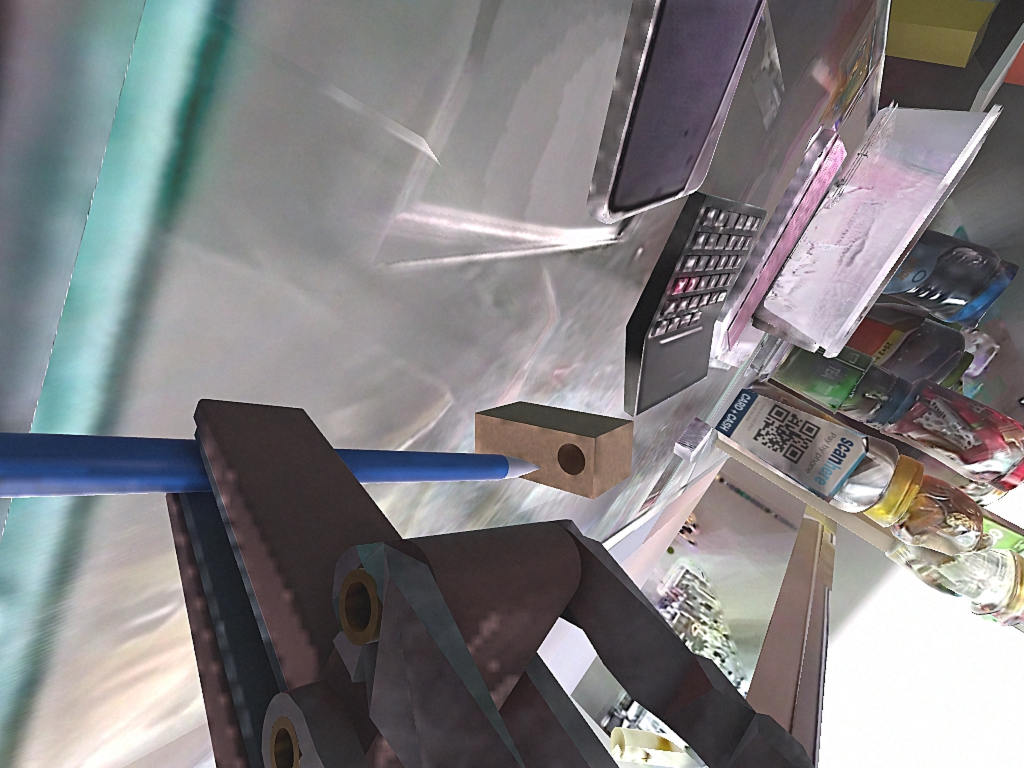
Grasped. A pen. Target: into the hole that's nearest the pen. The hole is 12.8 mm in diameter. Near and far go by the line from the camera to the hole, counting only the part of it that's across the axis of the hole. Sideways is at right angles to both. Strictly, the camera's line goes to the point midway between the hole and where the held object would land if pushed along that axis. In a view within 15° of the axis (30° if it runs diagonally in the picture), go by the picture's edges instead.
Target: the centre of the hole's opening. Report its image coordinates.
(571,459)

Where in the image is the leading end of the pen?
(539,467)

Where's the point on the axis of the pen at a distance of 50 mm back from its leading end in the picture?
(433,466)

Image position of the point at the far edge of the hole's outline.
(559,464)

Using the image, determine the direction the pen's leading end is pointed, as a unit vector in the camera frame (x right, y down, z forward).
[0.65, 0.13, 0.75]

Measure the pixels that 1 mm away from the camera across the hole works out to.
2.1

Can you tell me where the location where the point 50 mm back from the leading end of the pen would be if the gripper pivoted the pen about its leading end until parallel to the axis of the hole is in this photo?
(437,513)

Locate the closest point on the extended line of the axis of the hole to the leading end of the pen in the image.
(541,473)

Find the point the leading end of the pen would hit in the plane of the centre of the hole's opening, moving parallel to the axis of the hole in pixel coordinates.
(569,453)

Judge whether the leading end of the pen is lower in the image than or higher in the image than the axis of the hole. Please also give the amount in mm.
higher, 2 mm

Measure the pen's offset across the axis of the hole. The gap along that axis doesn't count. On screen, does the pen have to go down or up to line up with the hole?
Down

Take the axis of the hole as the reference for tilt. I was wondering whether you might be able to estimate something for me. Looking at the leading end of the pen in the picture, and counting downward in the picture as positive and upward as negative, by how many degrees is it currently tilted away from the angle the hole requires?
+14.5°

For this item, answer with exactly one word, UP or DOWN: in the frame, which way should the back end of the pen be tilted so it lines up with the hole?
DOWN
